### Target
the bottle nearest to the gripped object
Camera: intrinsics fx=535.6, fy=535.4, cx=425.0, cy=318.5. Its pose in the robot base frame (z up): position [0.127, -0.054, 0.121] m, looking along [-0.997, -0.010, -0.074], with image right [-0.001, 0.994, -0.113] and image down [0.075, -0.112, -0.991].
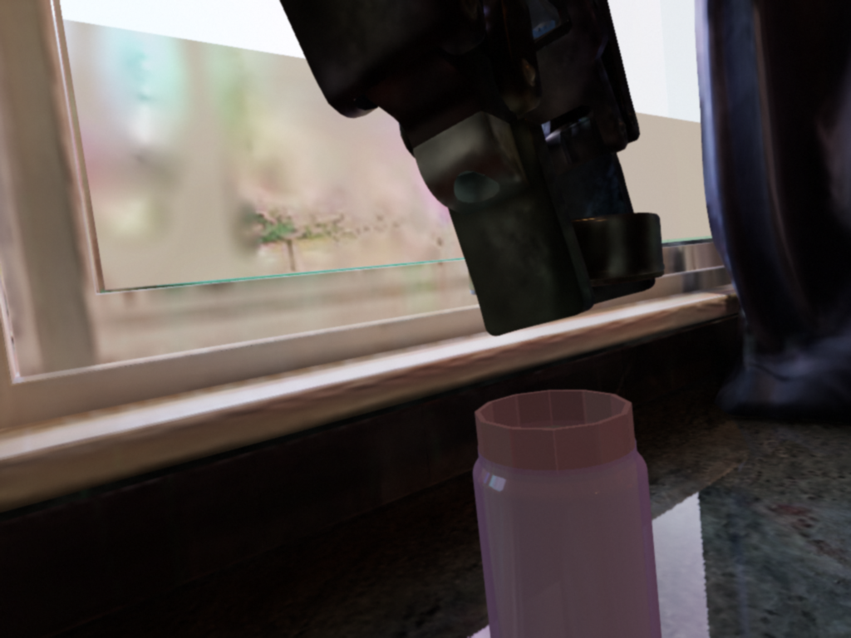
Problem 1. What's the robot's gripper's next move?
Move the gripped object 6 mm to the left and 4 mm further from the camera. Then slide it straight on.
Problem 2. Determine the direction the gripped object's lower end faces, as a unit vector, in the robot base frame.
[0.00, 0.00, -1.00]
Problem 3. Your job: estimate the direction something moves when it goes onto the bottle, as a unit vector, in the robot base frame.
[0.00, 0.00, -1.00]
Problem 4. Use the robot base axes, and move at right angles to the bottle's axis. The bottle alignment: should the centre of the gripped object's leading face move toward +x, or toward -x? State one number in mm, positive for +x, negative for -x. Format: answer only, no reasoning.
-5
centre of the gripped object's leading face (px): [563, 285]
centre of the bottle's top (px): [550, 407]
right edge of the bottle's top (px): [630, 402]
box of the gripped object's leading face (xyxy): [470, 274, 664, 295]
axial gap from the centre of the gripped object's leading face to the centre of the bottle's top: 31 mm
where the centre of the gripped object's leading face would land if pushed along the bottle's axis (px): [574, 409]
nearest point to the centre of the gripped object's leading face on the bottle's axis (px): [538, 287]
